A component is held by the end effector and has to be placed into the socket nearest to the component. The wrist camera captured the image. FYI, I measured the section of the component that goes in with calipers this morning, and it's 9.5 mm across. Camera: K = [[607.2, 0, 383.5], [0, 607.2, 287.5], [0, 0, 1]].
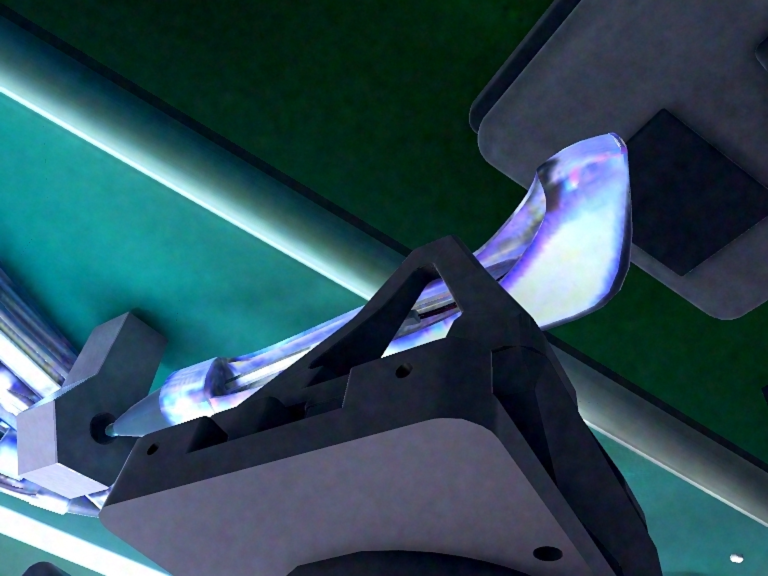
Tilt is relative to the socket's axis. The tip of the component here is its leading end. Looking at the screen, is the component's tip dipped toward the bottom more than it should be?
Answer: Yes
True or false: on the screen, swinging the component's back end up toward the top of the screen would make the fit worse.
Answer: True
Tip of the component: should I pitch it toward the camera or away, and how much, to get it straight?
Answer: Away, 8.1°
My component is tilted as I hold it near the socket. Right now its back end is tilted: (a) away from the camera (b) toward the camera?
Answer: a
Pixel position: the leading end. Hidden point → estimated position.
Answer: (108, 431)
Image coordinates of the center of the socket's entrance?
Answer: (104, 428)
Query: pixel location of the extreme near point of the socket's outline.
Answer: (90, 433)
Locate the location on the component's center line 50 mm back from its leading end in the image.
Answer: (221, 387)
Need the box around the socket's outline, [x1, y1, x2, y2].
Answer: [89, 412, 119, 444]
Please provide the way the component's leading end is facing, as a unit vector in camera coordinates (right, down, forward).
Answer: [-0.87, 0.36, 0.33]
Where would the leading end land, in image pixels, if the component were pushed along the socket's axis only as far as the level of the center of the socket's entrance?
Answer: (106, 432)
